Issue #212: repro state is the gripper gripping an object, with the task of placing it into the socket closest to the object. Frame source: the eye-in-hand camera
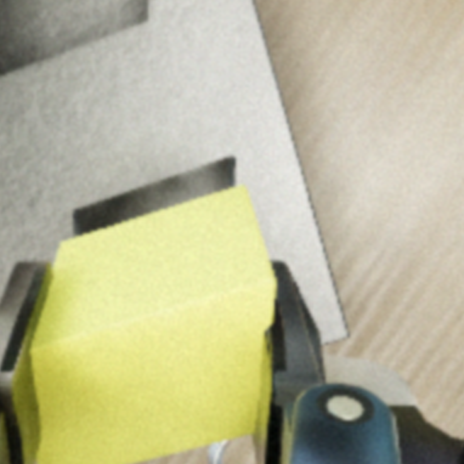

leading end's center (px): [151, 275]
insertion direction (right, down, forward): [0.02, -0.28, 0.96]
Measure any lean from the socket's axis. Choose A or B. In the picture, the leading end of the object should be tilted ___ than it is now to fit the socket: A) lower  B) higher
A
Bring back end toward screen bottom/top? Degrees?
Toward screen top, 11°
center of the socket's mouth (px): [153, 244]
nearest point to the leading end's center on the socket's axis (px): [153, 273]
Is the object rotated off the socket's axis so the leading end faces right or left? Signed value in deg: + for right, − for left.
+1
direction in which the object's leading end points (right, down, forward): [0.03, -0.46, 0.89]
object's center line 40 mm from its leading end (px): [147, 391]
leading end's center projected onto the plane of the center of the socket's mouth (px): [151, 245]
